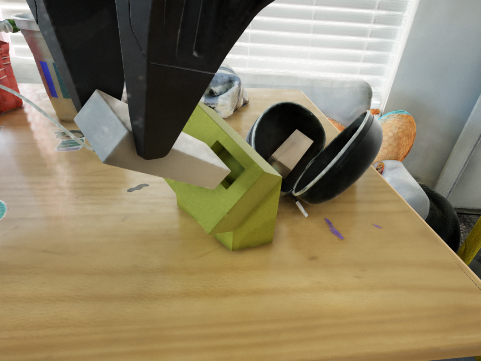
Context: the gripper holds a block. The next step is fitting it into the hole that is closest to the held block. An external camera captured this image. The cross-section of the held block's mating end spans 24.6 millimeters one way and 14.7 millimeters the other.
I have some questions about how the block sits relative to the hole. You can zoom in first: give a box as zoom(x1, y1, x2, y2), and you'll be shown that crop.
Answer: zoom(50, 40, 270, 260)
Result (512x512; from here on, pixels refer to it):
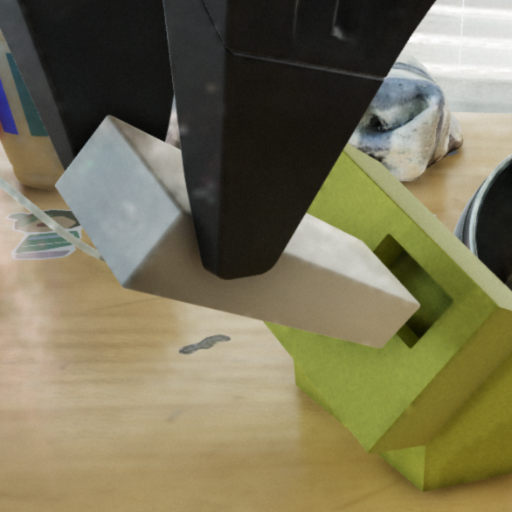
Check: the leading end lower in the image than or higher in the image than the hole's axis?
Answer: lower
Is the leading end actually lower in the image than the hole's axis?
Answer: yes
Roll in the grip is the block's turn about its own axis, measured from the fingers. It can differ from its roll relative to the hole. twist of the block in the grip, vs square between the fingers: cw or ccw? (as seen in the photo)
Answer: cw
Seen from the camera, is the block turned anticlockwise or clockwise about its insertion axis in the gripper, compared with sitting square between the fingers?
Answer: Clockwise
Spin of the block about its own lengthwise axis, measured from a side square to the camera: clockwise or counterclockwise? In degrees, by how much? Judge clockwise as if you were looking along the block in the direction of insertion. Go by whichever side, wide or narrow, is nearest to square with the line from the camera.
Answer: clockwise, 25°
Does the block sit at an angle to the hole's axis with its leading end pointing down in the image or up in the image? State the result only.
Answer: down
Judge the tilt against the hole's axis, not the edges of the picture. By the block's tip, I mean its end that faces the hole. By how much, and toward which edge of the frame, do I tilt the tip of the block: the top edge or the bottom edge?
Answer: 4° toward the top edge
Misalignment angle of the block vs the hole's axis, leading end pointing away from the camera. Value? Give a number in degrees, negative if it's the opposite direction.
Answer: 0
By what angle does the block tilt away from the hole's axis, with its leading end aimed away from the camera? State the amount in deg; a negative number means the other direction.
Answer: 0
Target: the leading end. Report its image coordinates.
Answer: [371, 293]
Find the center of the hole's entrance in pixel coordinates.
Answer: [399, 290]
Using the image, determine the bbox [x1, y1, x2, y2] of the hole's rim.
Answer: [348, 232, 454, 350]
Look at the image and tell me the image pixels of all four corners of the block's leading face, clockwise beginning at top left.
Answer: [361, 239], [422, 305], [381, 350], [324, 283]
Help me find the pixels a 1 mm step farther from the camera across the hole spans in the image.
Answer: 3.3
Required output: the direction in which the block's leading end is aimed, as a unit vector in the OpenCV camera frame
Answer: [0.41, 0.14, 0.90]
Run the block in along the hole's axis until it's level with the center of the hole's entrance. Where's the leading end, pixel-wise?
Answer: [396, 299]
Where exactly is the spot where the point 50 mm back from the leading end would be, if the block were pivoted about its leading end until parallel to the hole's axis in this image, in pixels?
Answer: [223, 258]
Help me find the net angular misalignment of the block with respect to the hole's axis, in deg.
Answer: 4°
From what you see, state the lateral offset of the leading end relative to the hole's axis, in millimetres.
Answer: 3 mm
